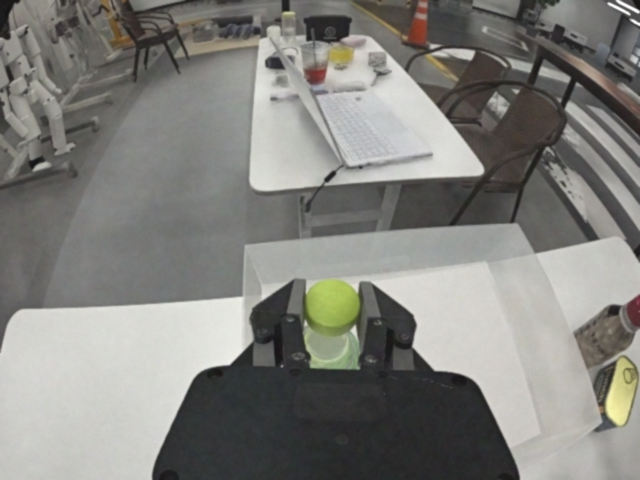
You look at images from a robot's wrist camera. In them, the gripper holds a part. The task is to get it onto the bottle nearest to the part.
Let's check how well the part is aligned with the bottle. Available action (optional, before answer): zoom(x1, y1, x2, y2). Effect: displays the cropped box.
zoom(270, 270, 370, 370)
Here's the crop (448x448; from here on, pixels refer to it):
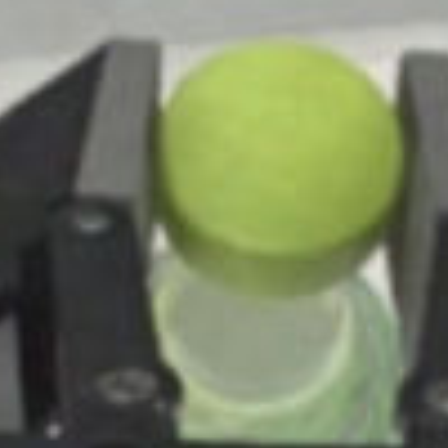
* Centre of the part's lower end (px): x=274, y=188
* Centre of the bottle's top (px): x=256, y=295
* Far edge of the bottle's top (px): x=266, y=213
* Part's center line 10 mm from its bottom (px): x=279, y=151
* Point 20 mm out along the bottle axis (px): x=262, y=240
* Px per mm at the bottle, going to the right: 7.1
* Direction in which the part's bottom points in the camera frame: [-0.02, 0.63, 0.78]
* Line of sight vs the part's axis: 26°
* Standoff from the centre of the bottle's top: 30.2 mm
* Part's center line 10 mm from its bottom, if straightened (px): x=279, y=151
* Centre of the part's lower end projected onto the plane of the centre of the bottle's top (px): x=263, y=277
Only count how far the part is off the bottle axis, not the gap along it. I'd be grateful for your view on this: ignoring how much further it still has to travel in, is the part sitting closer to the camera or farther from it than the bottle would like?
farther
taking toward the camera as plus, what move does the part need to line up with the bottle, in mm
+2.9 mm
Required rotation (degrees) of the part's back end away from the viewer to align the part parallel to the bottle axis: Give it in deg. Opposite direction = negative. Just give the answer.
-1
